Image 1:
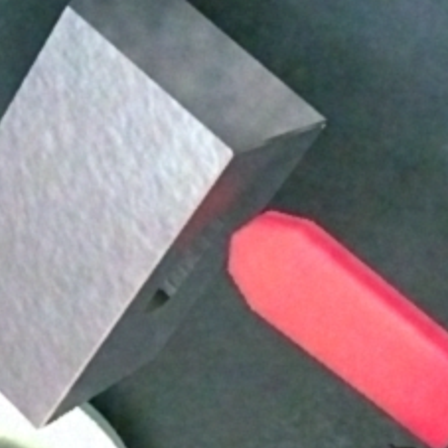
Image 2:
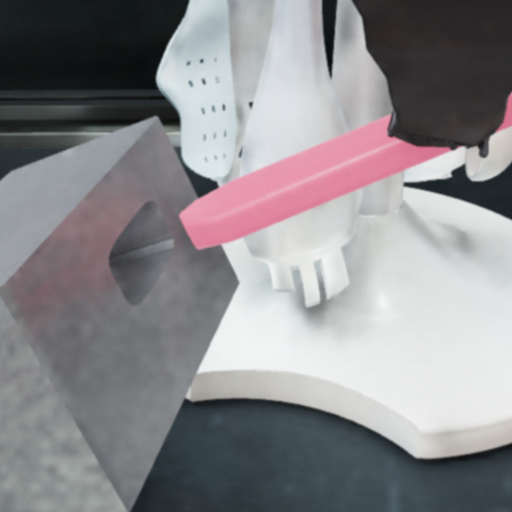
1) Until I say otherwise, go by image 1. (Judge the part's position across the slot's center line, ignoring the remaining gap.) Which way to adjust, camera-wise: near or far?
Far.
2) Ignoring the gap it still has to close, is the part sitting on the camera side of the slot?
Yes
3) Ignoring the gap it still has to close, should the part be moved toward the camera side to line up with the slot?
No
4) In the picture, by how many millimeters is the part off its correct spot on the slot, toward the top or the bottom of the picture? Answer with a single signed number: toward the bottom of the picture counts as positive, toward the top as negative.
-10.7 mm
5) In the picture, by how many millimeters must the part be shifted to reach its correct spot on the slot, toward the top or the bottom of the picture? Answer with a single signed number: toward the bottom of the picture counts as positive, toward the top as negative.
+10.7 mm
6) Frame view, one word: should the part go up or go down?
down
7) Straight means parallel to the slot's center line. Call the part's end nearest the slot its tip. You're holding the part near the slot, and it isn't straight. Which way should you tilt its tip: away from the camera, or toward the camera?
toward
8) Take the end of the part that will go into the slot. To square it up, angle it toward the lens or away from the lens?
Toward the lens
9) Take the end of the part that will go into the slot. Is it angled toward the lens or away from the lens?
Away from the lens
